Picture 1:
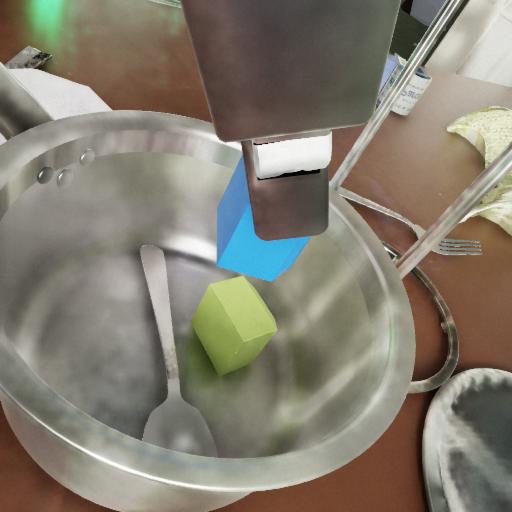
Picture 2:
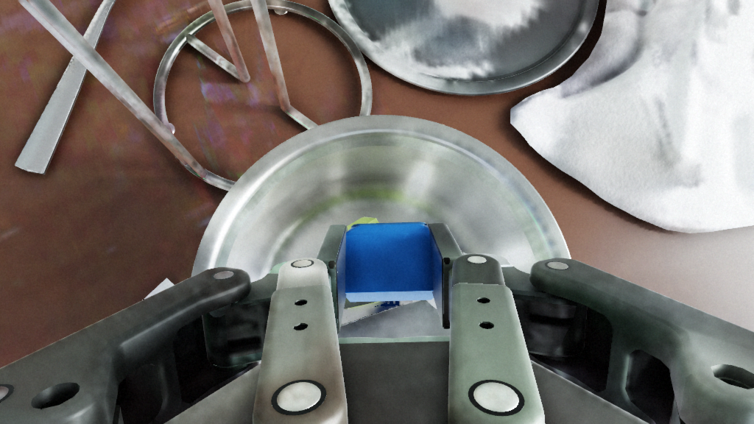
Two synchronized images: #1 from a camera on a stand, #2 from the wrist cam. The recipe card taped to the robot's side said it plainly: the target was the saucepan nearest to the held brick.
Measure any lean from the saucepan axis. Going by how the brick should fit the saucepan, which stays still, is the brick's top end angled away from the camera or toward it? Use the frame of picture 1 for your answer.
The top end is angled 6.2 degrees away from the camera.
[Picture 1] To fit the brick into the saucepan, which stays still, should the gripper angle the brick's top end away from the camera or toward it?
Angle the top end 6.2 degrees toward the camera.
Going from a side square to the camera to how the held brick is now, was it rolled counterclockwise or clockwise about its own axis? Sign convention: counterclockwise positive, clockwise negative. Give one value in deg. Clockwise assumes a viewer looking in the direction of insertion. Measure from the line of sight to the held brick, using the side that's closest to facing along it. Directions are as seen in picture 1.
20.2
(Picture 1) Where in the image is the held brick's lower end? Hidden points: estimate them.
[244, 243]
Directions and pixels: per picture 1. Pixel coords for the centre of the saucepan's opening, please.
[219, 241]
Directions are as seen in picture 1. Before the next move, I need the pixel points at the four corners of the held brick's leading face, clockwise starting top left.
[216, 208], [268, 225], [276, 284], [216, 266]
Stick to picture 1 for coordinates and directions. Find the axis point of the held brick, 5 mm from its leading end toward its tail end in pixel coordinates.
[250, 233]
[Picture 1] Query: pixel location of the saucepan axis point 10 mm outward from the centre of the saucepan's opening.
[229, 221]
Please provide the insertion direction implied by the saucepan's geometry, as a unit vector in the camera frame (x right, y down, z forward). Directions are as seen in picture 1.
[-0.38, 0.65, 0.66]
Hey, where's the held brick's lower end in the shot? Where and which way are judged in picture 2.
[390, 273]
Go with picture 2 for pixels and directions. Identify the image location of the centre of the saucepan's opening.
[389, 295]
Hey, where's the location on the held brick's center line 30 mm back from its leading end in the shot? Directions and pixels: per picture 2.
[390, 260]
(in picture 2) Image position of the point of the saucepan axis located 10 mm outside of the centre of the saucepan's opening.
[391, 294]
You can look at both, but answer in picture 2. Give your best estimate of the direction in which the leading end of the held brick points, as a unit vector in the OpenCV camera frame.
[0.03, 0.28, 0.96]
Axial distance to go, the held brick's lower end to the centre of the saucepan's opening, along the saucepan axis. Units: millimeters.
2.3 mm
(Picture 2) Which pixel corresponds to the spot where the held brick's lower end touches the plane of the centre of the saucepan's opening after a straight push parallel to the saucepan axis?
[389, 274]
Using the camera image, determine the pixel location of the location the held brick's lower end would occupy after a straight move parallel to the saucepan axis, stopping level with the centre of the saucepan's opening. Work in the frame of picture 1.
[242, 248]
